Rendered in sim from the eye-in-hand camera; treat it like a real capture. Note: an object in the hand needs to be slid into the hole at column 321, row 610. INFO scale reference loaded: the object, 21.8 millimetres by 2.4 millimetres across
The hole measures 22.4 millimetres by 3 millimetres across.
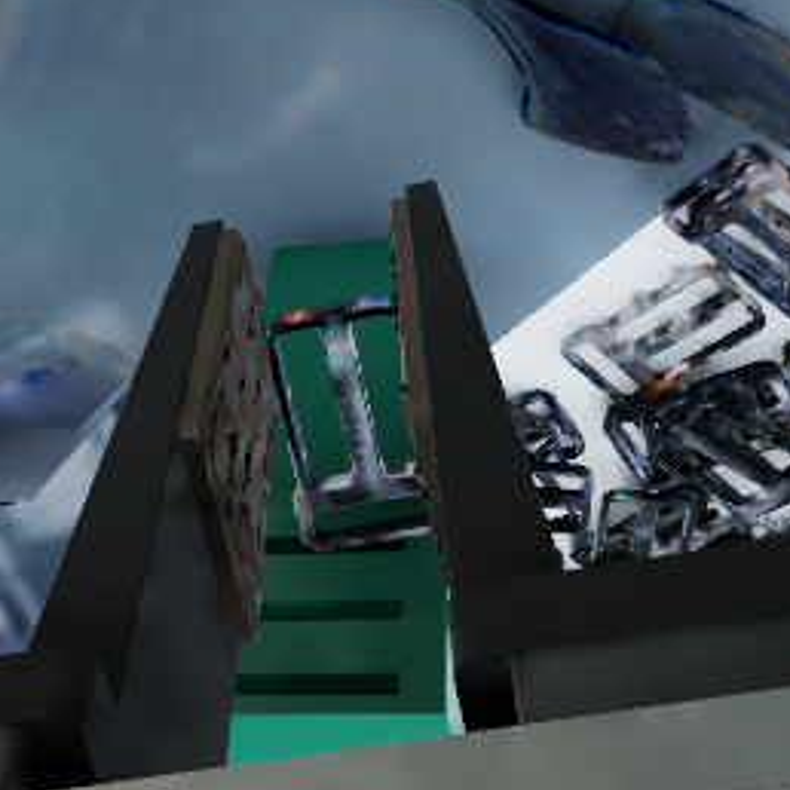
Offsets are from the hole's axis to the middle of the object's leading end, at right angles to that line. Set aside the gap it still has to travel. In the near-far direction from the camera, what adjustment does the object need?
Move it nearer the camera.
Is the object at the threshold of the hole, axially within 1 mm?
No
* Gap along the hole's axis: 5.2 mm
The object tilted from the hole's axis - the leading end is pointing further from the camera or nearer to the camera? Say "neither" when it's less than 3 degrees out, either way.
Nearer
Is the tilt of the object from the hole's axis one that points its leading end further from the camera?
No
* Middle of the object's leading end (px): (383, 536)
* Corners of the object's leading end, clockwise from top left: (308, 544), (458, 517), (460, 529), (308, 556)
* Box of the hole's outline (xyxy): [240, 598, 403, 622]
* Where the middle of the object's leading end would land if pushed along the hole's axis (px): (390, 561)
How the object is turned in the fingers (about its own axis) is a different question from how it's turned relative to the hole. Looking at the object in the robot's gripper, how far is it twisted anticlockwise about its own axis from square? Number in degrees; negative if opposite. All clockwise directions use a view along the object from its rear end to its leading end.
2
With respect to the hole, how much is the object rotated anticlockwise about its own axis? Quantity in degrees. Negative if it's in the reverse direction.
9
